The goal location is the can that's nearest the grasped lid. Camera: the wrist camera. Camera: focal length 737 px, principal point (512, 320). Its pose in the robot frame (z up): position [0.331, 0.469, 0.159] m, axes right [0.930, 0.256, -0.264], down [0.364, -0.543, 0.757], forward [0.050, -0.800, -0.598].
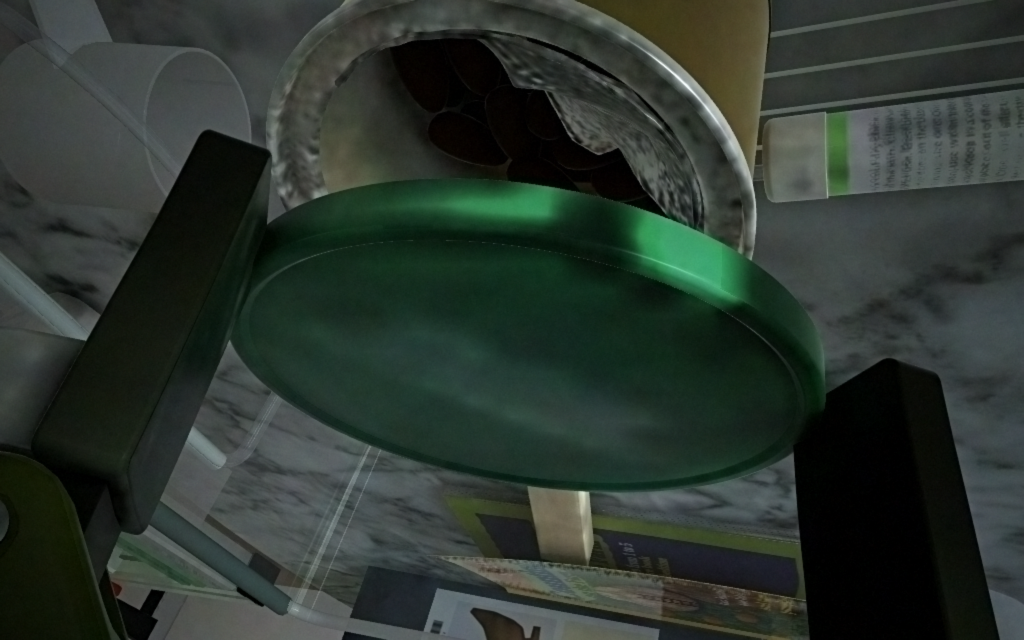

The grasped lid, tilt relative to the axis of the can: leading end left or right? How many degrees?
8° left
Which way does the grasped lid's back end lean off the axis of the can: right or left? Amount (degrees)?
8° right
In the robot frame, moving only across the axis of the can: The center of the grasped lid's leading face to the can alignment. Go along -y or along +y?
-y
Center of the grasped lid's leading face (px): (520, 364)
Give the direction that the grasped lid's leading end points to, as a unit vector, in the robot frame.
[-0.14, 0.13, -0.98]
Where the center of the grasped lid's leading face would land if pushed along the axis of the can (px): (558, 246)
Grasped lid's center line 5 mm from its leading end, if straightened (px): (512, 390)
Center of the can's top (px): (497, 227)
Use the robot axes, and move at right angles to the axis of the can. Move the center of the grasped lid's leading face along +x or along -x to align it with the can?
-x
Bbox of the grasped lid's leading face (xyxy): [237, 176, 823, 462]
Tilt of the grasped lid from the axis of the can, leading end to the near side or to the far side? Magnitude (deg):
8° to the near side
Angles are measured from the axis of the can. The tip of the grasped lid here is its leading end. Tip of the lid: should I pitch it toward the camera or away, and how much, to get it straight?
Away, 8°
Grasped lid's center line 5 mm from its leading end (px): (515, 393)
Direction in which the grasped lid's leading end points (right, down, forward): [0.16, -0.87, 0.47]
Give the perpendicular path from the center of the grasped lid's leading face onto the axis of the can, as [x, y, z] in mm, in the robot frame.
[-11.2, -1.3, 0.0]
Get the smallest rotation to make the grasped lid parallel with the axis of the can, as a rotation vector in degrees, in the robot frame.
[-8, -8, 0]
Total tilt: 11°
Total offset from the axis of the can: 0.0113 m
